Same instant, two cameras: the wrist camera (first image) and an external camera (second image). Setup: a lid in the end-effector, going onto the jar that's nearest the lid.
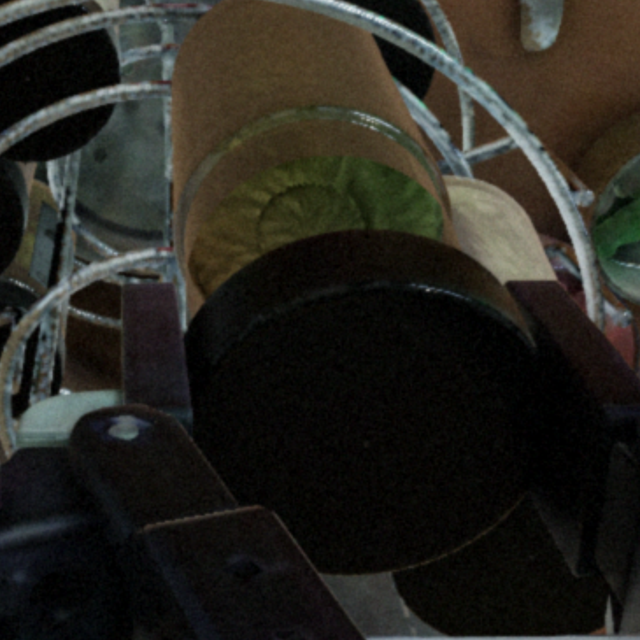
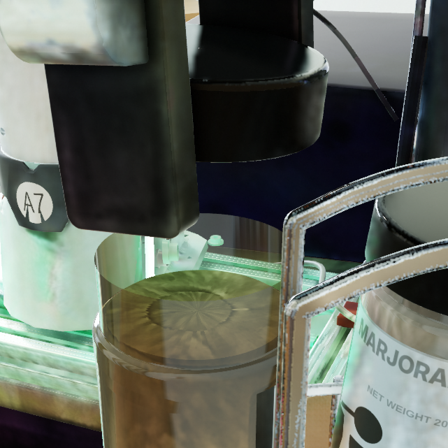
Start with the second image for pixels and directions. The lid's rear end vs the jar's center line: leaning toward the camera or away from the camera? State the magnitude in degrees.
Toward, 0.7°

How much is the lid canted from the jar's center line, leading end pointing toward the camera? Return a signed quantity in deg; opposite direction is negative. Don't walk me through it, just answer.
-0.7

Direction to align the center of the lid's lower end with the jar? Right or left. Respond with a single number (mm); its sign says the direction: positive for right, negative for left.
-0.4

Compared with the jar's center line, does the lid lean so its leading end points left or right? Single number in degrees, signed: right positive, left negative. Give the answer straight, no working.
-5.1
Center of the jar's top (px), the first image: [314, 243]
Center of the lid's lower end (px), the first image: [349, 380]
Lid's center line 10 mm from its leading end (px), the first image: [362, 430]
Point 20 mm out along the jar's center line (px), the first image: [330, 305]
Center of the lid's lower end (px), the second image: [195, 120]
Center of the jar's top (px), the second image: [197, 310]
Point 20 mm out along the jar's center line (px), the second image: [195, 218]
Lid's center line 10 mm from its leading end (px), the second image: [199, 63]
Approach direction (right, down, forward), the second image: [0.02, 0.86, 0.51]
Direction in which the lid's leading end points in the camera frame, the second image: [-0.07, 0.85, 0.51]
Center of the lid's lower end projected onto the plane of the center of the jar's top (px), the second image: [199, 310]
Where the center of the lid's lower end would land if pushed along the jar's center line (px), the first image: [314, 245]

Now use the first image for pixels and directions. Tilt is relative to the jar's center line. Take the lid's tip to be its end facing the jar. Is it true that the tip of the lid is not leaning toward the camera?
No

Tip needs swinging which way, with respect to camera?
Away from the camera.
